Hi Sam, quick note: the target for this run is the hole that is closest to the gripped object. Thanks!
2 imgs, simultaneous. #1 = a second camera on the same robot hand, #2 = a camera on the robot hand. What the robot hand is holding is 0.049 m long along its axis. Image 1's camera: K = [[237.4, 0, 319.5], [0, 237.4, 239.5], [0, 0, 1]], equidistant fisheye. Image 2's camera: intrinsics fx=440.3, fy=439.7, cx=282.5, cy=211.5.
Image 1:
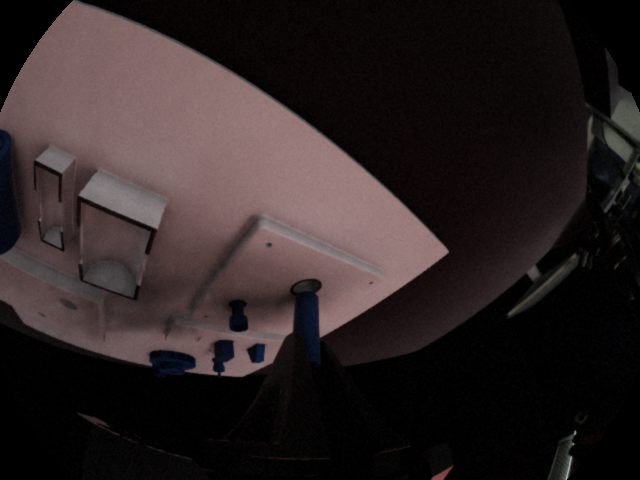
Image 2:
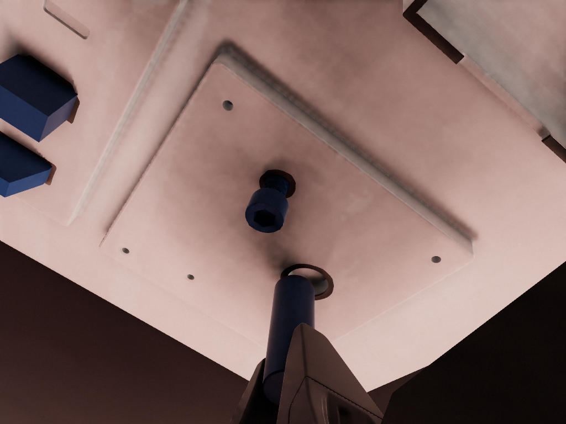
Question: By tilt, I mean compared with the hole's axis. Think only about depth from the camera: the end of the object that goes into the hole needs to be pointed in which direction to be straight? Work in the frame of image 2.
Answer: Toward the camera

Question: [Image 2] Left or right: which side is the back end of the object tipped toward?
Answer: Right
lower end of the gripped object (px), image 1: (306, 298)
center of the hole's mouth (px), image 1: (306, 288)
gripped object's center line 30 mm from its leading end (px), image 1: (306, 337)
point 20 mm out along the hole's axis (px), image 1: (312, 314)
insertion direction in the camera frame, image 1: [-0.23, -0.72, 0.65]
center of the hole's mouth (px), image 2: (307, 282)
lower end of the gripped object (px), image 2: (294, 290)
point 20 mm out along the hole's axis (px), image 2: (298, 322)
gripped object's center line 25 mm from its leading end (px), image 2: (291, 334)
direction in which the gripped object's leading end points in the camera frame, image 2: [0.06, -0.45, 0.89]
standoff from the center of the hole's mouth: 5.4 mm
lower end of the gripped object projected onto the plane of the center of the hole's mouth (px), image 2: (296, 280)
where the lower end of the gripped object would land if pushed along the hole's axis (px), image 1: (305, 291)

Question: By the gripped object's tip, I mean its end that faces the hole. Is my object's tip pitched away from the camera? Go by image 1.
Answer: Yes.
